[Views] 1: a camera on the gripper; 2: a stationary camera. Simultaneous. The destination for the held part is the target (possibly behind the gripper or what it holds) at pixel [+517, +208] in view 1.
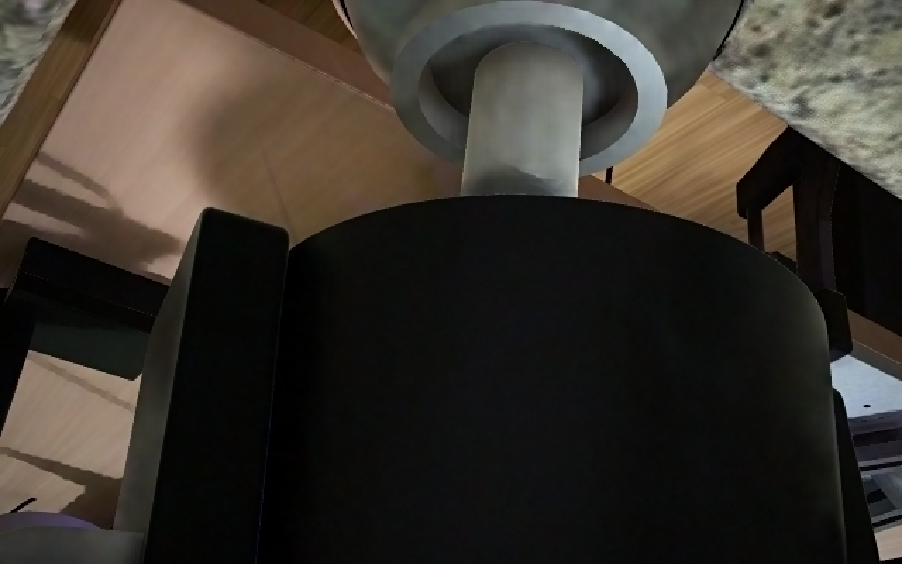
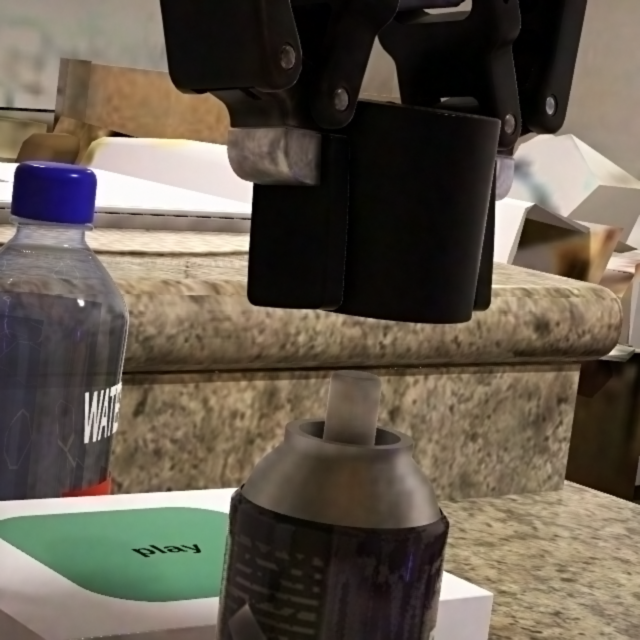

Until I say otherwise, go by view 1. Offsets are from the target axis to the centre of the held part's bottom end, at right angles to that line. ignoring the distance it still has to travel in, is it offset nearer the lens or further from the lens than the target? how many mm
nearer the lens, 1.6 mm

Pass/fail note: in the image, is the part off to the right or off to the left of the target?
Off to the right

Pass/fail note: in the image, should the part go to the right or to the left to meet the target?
To the left
